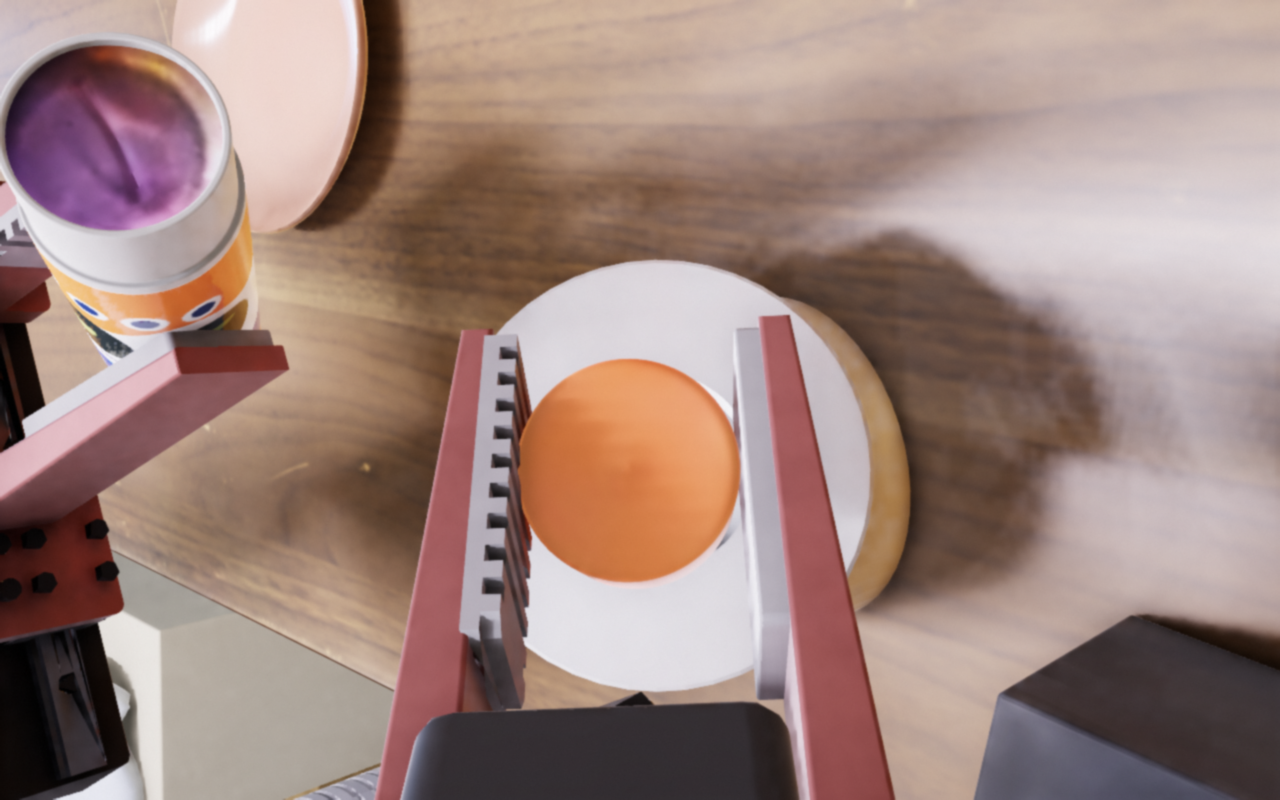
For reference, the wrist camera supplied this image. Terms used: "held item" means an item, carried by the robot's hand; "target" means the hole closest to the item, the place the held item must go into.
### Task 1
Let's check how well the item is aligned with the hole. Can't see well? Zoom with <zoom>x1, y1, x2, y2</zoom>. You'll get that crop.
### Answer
<zoom>390, 270, 860, 740</zoom>
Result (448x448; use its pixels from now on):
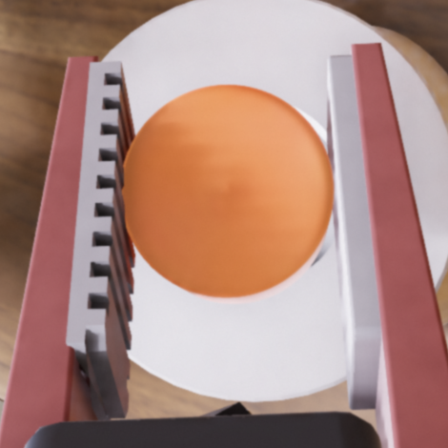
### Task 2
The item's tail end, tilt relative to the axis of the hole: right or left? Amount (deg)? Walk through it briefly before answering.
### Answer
Leading end at [234, 208]
20 mm back along its center line: [227, 192]
If it were straight, that would be at [223, 198]
The difference has a component of 4.3 px right
At about 7.85 px/mm, that's 4.3 / 7.85 = 0.5 mm
Its tail end leans asin(0.5 / 20) = 1° that way, so its leading end points left
Final answer: Right, 1°
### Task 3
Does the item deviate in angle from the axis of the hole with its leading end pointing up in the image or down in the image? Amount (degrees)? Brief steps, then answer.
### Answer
Leading end at [234, 208]
20 mm back along its center line: [227, 192]
If it were straight, that would be at [223, 198]
The difference has a component of 5.9 px up in the image
At about 7.87 px/mm, that's 5.9 / 7.87 = 0.7 mm
Its tail end leans asin(0.7 / 20) = 2° that way, so its leading end points down in the image
Final answer: Down, 2°
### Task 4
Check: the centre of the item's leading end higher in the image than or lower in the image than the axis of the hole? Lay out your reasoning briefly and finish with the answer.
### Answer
Leading end at [234, 208], hole at [253, 191]
Gap along the axis ≈ 27.3 mm
Pushed straight in, it lands at [246, 217]
Its miss has a component of 26.8 px down in the image
Scale that way ≈ 5.99 px/mm
Offset = 26.8 / 5.99 = 4.5 mm
Final answer: Lower
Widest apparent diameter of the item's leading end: 190 px
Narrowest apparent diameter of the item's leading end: 188 px
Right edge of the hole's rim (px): [348, 190]
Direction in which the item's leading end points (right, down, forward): [0.04, 0.17, 0.98]
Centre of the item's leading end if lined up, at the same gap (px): [243, 176]
